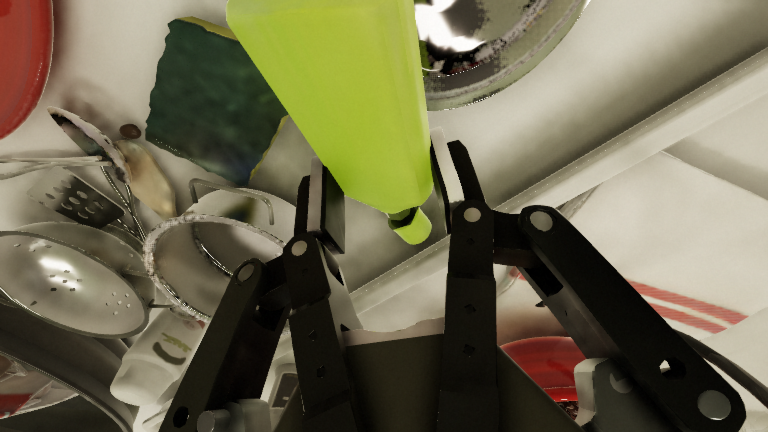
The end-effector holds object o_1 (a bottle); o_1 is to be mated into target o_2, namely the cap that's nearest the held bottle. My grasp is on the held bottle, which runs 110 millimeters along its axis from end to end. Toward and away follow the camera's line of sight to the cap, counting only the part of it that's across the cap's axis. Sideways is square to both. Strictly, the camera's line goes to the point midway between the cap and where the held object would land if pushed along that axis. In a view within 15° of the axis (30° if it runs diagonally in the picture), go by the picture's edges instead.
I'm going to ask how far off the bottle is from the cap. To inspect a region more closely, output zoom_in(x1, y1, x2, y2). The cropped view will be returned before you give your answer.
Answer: zoom_in(340, 130, 450, 240)
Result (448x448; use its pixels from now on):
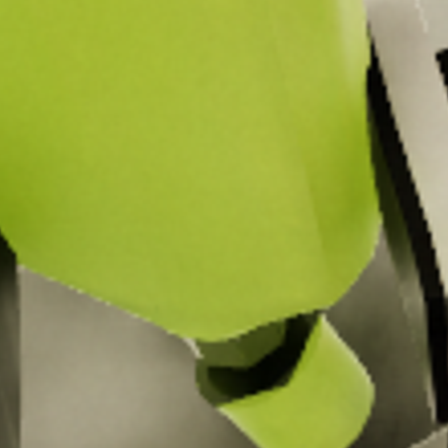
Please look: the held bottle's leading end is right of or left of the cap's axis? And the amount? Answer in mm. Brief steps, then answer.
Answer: Leading end at [235, 318], cap at [256, 347]
Gap along the axis ≈ 6.0 mm
Pushed straight in, it lands at [258, 344]
Its miss has a component of 3.2 px right
Scale that way ≈ 7.52 px/mm
Offset = 3.2 / 7.52 = 0.4 mm
=> Right, 0.4 mm
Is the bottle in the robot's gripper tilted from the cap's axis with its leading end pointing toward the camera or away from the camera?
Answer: Away
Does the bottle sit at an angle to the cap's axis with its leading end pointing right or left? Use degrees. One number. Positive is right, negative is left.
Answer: -10
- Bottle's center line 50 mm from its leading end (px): [145, 89]
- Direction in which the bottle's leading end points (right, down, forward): [0.21, 0.41, 0.89]
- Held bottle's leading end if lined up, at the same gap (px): [232, 321]
